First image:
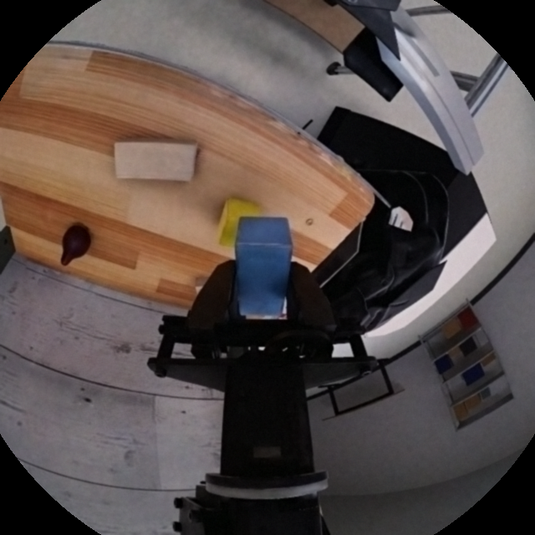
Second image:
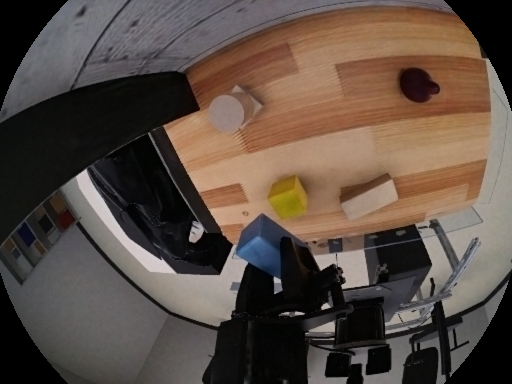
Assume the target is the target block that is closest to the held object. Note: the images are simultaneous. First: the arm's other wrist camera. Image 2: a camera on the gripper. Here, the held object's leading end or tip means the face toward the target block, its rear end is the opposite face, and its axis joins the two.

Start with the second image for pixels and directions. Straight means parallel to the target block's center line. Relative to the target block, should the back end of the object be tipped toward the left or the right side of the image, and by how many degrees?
Toward the left side, 7.5 degrees

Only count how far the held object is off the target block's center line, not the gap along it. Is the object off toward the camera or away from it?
away

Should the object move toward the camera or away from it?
toward

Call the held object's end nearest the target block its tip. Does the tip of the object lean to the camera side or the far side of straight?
It leans to the far side, by 4.8°.

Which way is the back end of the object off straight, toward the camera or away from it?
Toward the camera, by 4.8°.

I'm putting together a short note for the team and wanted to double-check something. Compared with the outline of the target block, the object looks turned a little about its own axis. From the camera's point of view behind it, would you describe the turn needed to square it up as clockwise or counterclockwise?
Clockwise

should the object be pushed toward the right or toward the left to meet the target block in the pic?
toward the right

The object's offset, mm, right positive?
-1.9 mm

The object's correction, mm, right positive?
1.9 mm
